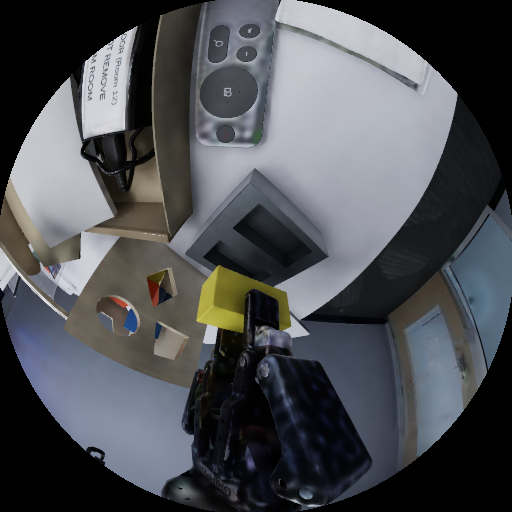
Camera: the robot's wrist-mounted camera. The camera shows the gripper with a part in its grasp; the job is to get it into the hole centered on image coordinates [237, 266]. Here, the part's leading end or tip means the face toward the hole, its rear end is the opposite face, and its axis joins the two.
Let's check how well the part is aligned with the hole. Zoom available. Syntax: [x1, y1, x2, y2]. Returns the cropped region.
[180, 180, 340, 340]
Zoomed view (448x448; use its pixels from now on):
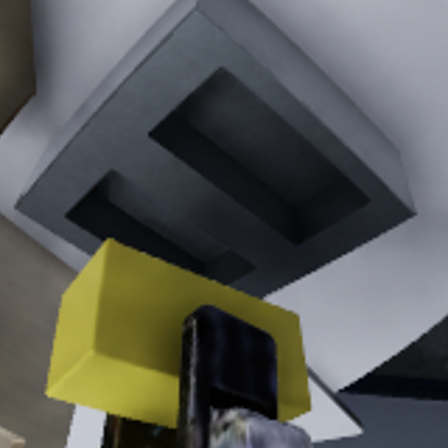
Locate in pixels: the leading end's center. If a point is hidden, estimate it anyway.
(183, 305)
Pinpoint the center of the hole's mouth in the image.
(161, 242)
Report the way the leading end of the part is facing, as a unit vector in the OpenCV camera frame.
[-0.02, -0.72, 0.69]
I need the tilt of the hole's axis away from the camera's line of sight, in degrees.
50 deg
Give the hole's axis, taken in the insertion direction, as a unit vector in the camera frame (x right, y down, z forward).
[0.10, -0.71, 0.70]
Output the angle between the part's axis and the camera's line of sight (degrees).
57 deg
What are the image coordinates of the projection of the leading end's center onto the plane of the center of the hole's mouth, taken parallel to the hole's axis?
(197, 220)
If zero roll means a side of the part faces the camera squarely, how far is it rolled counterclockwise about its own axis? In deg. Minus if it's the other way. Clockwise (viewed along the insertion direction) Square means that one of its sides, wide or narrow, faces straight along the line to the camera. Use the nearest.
-32
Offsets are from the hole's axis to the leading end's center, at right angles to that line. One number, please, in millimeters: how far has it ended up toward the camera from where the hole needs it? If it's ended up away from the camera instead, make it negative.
+13.7 mm
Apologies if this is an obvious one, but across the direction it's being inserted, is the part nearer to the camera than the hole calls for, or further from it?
nearer
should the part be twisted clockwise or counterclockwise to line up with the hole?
clockwise
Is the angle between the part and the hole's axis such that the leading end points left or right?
Left
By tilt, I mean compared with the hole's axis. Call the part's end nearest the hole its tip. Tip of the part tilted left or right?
Left
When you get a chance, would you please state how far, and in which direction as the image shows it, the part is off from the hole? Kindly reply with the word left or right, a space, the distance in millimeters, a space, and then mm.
right 9.8 mm
